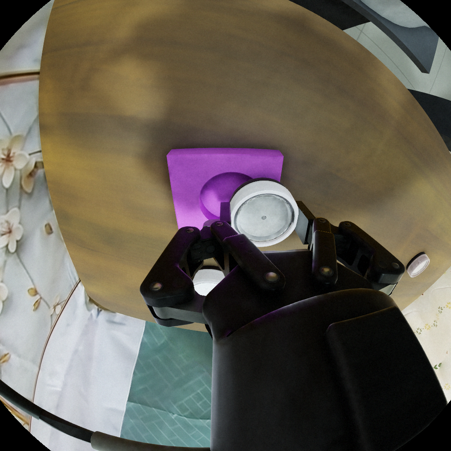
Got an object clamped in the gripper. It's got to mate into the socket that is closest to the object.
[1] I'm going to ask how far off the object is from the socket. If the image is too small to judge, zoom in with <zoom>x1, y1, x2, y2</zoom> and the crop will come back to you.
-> <zoom>160, 120, 340, 300</zoom>
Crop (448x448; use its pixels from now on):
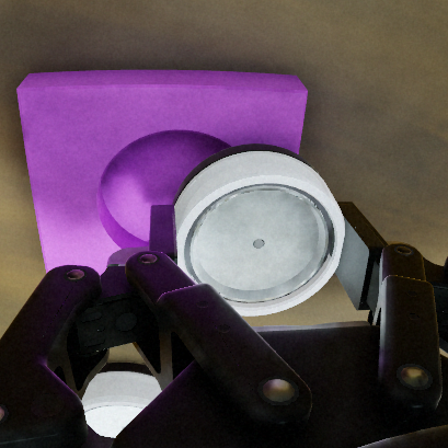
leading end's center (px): [250, 214]
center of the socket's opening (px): [178, 204]
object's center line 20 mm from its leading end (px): [259, 247]
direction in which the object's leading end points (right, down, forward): [-0.01, -0.62, 0.79]
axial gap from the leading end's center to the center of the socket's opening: 7 mm
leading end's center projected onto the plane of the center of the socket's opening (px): [248, 204]
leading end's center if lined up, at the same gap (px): [178, 215]
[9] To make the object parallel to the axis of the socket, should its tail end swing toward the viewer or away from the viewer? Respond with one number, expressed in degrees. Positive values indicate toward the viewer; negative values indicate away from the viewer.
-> -1
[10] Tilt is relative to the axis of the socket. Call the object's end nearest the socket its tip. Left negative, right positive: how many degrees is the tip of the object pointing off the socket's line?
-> -2°
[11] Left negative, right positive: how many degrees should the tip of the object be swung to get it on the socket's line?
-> 2°
